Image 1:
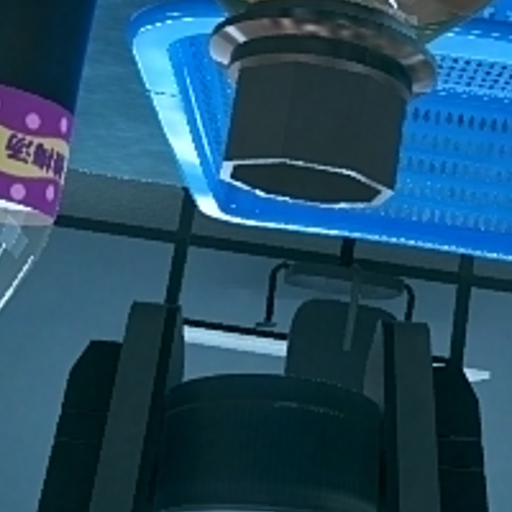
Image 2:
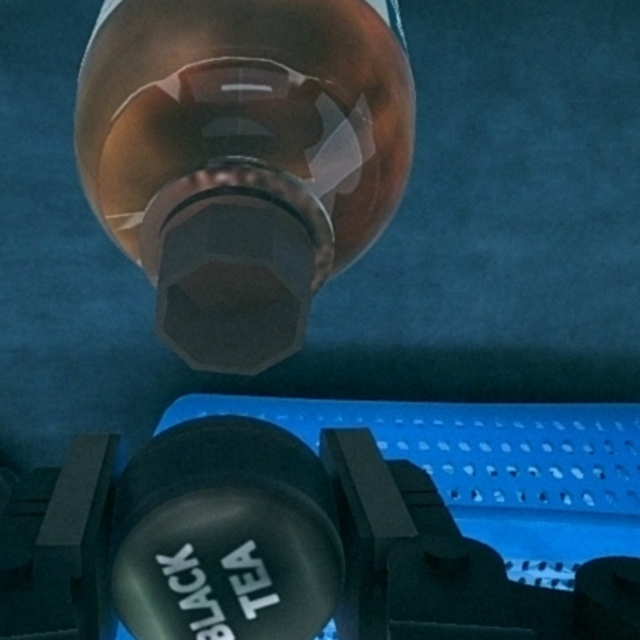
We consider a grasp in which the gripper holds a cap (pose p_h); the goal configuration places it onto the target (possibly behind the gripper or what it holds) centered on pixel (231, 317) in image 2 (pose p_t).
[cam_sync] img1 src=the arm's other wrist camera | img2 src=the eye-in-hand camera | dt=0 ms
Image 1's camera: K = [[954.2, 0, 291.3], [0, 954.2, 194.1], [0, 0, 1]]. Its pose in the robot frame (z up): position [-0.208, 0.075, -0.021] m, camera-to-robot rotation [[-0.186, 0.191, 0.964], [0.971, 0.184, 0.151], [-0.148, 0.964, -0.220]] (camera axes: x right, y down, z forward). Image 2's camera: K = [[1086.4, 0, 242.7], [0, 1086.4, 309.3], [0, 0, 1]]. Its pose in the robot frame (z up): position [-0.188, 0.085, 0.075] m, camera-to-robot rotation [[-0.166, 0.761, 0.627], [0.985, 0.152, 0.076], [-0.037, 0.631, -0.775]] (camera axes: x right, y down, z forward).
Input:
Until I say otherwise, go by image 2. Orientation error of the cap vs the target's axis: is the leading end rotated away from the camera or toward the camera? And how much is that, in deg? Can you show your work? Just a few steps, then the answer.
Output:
If it were straight, the cap would be seen about 50° from end-on
It's seen about 34° from end-on
Its rear end leans 50 - 34 = 16° toward the camera, so its leading end points away from the camera
=> away, 16°
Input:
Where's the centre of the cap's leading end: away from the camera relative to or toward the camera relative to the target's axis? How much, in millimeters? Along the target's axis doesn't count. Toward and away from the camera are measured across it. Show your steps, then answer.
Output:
Image 2: leading end at [224, 510], target at [231, 317]
Image 1: leading end at [273, 405], target at [304, 184]
Let g be the gap along the axis, d the offset away from image 2's camera, and s the offset to the right in image 2
s ≈ 0.9 mm
In image 2 it looks 26.1 mm out along the axis: 0.64 g + 0.77 d = 26.1
In image 1 it looks 31.0 mm out along the axis: 0.97 g + 0.23 d + 0.01 s = 31.0
Solving: g = 29.8 mm, d = 9.1 mm
=> away, 9.1 mm
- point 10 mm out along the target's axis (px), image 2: [227, 361]
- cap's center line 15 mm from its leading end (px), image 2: [226, 580]
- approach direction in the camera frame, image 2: [0.04, -0.63, 0.78]
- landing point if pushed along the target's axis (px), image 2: [233, 363]
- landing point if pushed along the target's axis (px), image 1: [304, 199]
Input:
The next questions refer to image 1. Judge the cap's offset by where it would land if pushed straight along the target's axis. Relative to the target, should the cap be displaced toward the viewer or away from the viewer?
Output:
Toward the viewer
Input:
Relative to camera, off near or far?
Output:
Far
